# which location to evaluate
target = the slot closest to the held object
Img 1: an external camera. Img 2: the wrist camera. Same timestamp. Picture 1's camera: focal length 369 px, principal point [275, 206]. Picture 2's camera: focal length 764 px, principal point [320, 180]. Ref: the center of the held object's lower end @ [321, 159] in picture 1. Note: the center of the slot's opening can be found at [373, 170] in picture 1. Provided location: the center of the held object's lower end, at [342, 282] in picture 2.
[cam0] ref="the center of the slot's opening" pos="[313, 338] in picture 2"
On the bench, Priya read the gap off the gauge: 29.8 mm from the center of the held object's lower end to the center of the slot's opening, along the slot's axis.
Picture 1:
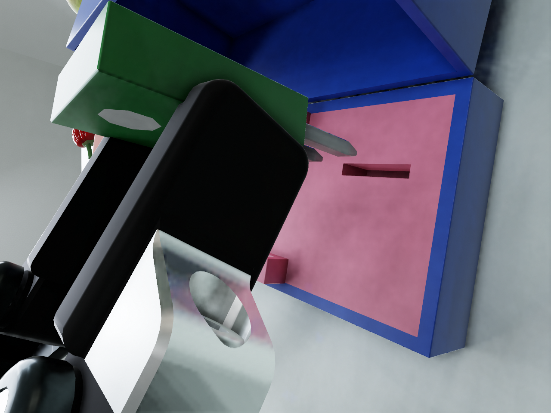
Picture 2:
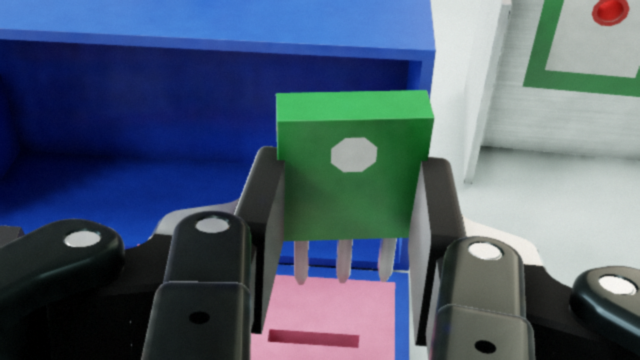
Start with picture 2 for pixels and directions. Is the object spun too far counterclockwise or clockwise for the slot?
Counterclockwise

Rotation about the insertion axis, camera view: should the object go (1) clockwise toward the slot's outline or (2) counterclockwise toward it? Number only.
1

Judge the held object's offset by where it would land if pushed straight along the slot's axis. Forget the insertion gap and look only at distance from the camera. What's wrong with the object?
Too close to the camera.

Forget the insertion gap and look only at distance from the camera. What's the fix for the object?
Move it away from the camera.

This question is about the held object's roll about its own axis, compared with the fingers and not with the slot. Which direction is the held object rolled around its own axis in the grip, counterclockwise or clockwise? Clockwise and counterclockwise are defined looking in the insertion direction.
counterclockwise

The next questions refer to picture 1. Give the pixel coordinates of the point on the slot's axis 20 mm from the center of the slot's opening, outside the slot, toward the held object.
[329, 157]

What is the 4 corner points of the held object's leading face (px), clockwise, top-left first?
[290, 161], [358, 149], [357, 157], [290, 168]

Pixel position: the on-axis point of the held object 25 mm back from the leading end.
[235, 129]

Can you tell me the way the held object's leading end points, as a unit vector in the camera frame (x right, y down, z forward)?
[0.76, 0.16, 0.64]

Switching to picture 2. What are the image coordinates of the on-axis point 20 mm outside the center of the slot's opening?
[314, 295]

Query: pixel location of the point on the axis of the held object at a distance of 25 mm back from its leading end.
[347, 209]

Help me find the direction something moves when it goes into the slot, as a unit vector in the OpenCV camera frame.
[-0.01, 0.69, 0.72]

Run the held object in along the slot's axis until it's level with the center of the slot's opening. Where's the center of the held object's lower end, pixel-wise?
[339, 347]

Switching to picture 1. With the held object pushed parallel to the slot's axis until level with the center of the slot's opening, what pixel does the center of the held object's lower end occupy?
[392, 178]
